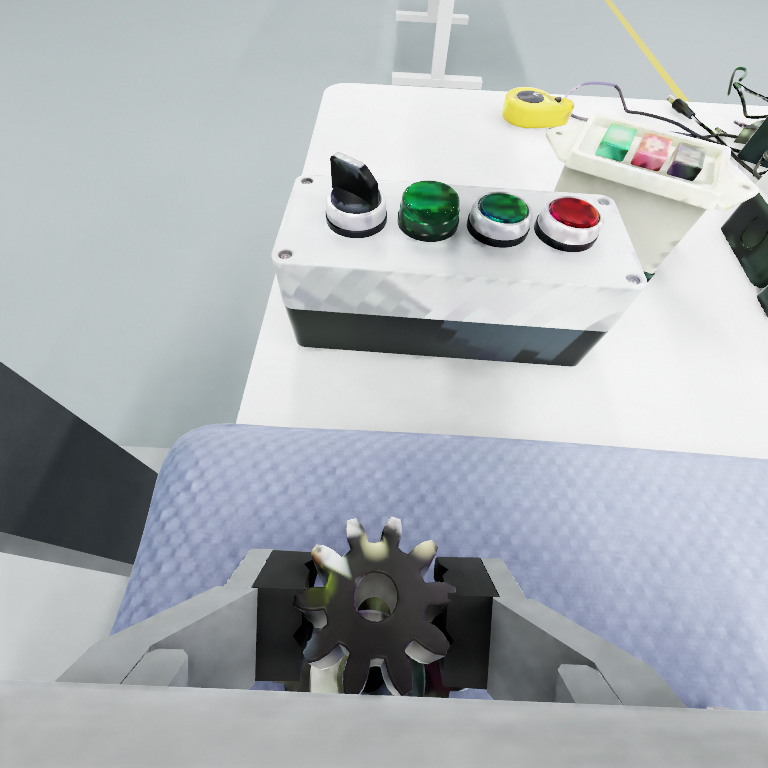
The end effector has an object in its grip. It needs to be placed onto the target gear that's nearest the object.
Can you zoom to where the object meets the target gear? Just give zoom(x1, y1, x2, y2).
zoom(150, 338, 580, 768)
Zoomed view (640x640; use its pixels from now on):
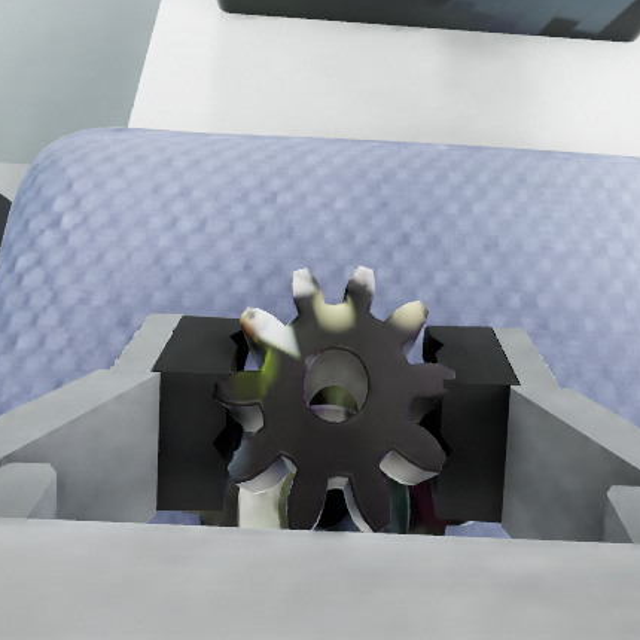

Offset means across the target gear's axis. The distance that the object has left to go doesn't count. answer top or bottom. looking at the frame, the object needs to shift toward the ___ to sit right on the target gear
bottom

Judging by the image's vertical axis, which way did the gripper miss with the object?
Up

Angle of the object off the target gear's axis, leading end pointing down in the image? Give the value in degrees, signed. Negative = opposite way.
6.8

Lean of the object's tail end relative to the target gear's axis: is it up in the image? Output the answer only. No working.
Yes
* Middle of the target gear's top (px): (324, 505)
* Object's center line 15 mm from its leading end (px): (334, 397)
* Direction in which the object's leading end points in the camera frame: [-0.03, 0.62, 0.78]

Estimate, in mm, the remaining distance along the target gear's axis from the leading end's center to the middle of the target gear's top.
Unclear when looking along the axis: probably 6 to 18 mm. A side view would help.
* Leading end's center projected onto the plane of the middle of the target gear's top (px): (332, 415)
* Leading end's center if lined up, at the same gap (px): (323, 512)
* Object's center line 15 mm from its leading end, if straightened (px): (334, 412)
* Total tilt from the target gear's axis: 6.8 deg
